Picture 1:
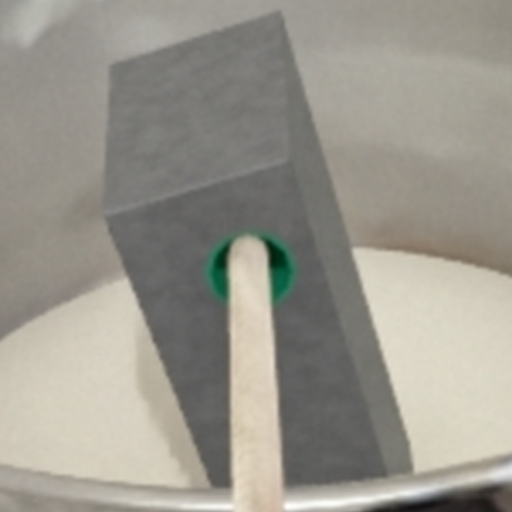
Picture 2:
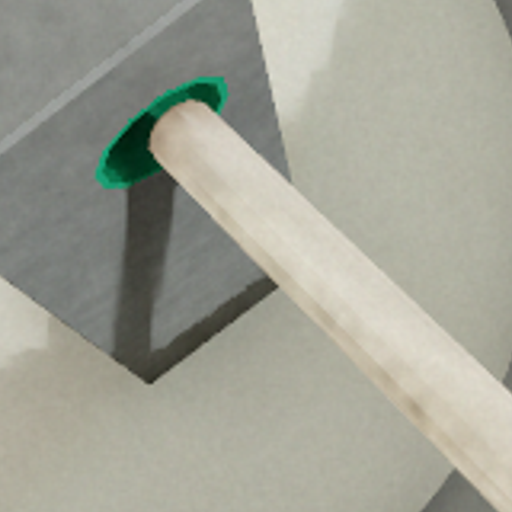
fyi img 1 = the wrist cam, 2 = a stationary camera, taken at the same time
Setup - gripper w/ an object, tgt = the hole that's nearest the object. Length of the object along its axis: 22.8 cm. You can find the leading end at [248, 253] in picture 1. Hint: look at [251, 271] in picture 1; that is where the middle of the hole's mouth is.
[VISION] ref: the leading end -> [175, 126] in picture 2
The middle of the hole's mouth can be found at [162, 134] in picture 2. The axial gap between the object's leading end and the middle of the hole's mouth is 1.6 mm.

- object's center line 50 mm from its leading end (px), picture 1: [251, 385]
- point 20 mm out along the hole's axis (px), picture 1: [253, 357]
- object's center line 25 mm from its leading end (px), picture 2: [420, 369]
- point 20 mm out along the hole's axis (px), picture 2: [332, 345]
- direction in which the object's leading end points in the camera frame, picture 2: [-0.55, -0.63, 0.54]
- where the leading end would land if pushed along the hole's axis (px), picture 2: [161, 109]
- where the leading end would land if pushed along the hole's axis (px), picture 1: [248, 246]
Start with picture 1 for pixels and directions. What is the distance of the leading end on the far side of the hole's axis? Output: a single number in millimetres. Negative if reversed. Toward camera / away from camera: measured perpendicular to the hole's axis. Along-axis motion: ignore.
-4.0
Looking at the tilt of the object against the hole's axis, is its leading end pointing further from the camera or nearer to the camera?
further
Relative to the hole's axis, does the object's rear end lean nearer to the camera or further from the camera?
nearer
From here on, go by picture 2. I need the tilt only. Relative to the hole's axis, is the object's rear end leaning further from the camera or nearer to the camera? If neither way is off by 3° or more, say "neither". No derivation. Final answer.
nearer
